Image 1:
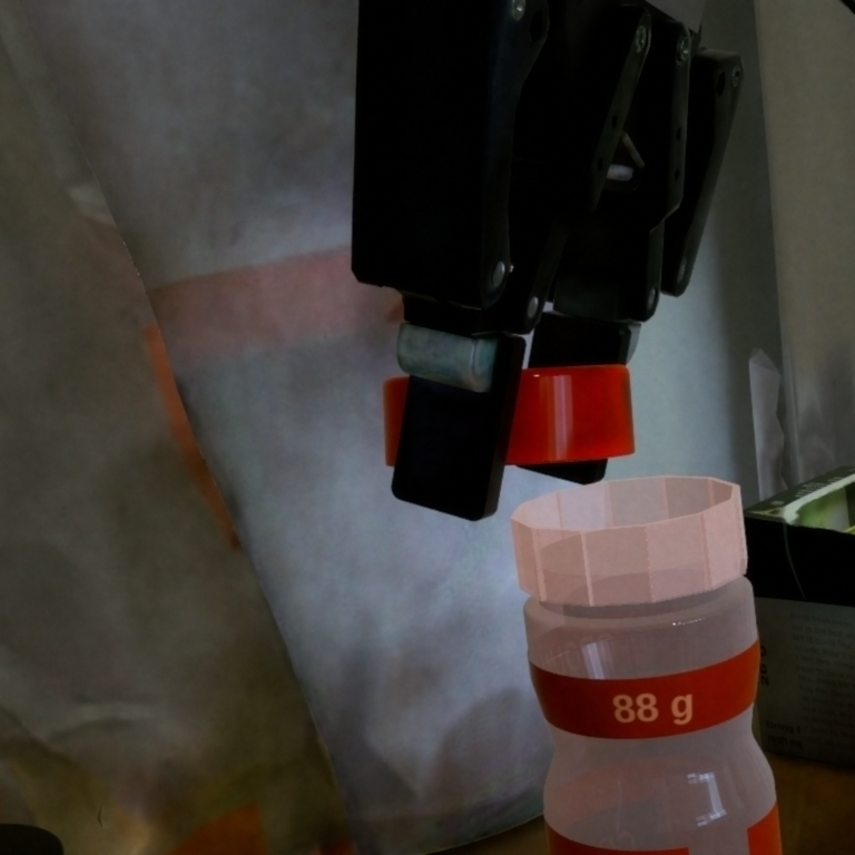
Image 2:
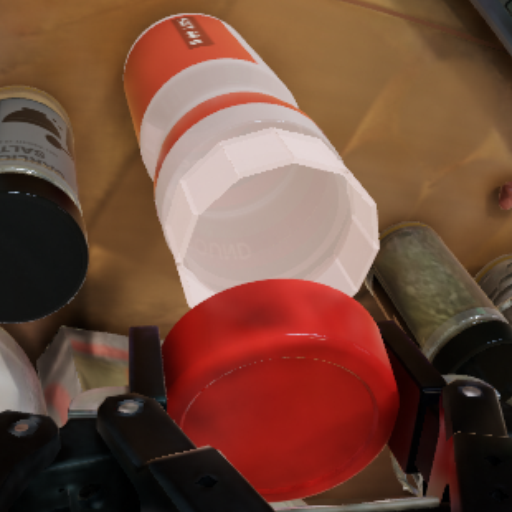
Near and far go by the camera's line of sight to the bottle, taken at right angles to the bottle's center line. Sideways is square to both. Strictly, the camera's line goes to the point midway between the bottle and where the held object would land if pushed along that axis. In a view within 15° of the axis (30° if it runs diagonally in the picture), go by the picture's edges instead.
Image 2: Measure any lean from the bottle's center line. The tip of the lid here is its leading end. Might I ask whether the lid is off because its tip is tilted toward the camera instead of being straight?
No
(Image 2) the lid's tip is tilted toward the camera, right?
no
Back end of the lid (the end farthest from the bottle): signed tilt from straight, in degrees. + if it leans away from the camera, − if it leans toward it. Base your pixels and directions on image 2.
-4°
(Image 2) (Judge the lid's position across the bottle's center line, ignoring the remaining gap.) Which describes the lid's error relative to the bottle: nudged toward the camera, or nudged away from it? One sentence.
It's nudged away from the camera.
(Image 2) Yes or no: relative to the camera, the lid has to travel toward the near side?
Yes
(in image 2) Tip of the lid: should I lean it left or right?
Left.
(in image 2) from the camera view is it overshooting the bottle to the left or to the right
to the left
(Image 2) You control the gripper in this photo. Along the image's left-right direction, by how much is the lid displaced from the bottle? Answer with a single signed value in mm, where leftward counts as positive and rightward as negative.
+13.4 mm
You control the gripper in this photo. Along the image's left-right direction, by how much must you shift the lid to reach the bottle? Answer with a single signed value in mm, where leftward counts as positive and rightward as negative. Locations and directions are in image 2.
-13.4 mm
